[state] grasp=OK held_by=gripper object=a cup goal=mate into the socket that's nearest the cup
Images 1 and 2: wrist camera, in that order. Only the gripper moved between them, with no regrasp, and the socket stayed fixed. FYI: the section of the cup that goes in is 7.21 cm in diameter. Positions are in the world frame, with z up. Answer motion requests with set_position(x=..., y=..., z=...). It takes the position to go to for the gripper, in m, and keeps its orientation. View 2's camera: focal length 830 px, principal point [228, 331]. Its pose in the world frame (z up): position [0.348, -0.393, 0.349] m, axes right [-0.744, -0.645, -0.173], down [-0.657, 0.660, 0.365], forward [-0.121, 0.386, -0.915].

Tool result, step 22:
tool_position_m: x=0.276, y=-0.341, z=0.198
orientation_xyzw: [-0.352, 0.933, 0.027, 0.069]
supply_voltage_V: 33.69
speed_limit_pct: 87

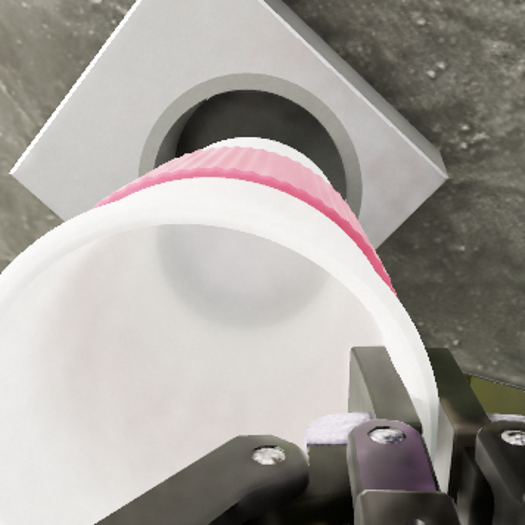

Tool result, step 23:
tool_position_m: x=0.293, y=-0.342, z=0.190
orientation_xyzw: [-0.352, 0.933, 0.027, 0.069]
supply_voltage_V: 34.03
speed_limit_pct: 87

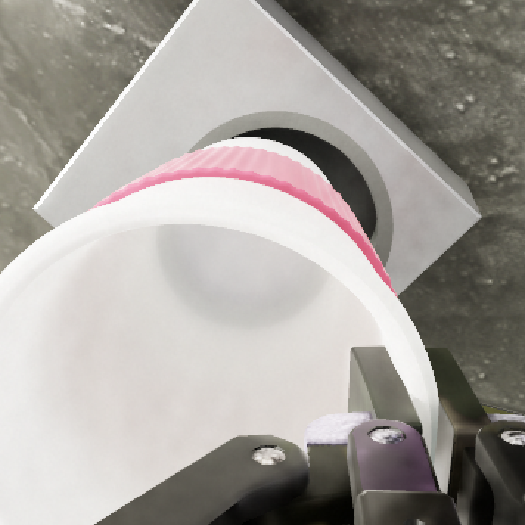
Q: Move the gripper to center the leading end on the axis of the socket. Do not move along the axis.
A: set_position(x=0.286, y=-0.349, z=0.190)

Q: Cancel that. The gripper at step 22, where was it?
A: x=0.276, y=-0.341, z=0.198

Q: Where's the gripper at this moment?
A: x=0.293, y=-0.342, z=0.190

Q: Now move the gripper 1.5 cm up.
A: set_position(x=0.293, y=-0.342, z=0.205)
